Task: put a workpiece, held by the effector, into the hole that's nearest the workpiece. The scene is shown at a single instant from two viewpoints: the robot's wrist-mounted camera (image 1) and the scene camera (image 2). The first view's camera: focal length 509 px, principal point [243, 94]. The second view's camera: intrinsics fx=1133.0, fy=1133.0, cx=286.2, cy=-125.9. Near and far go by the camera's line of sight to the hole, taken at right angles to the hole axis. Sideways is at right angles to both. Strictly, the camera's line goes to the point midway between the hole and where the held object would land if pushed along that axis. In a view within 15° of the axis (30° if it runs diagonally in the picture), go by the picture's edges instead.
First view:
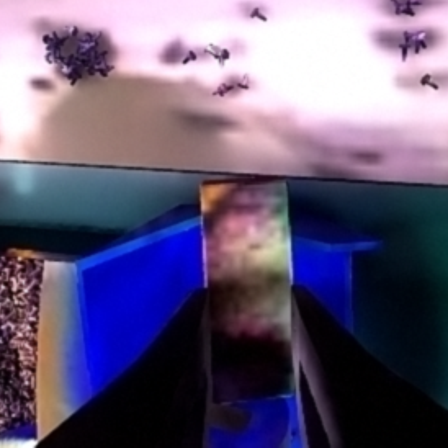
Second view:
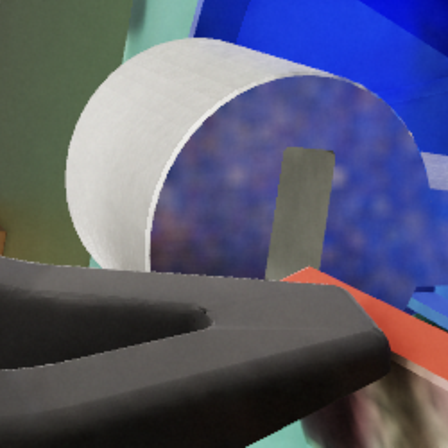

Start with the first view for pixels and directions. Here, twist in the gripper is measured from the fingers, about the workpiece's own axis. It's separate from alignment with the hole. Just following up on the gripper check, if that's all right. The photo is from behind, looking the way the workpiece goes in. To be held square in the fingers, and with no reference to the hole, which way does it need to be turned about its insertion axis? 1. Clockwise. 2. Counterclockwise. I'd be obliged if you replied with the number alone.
1
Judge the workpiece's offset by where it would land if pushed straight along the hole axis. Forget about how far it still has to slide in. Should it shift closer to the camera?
No
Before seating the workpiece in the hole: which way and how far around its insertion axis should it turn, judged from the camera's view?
clockwise 24°
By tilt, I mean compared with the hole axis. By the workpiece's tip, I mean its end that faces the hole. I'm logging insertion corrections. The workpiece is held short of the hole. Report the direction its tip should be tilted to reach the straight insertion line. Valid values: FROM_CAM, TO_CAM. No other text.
FROM_CAM
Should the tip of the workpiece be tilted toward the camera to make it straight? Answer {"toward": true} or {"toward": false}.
{"toward": false}
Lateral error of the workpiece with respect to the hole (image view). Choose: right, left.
Right
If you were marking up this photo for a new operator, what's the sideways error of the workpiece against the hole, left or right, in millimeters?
Right, 10 mm
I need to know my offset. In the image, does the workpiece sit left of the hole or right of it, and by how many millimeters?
Right of it, 10 mm
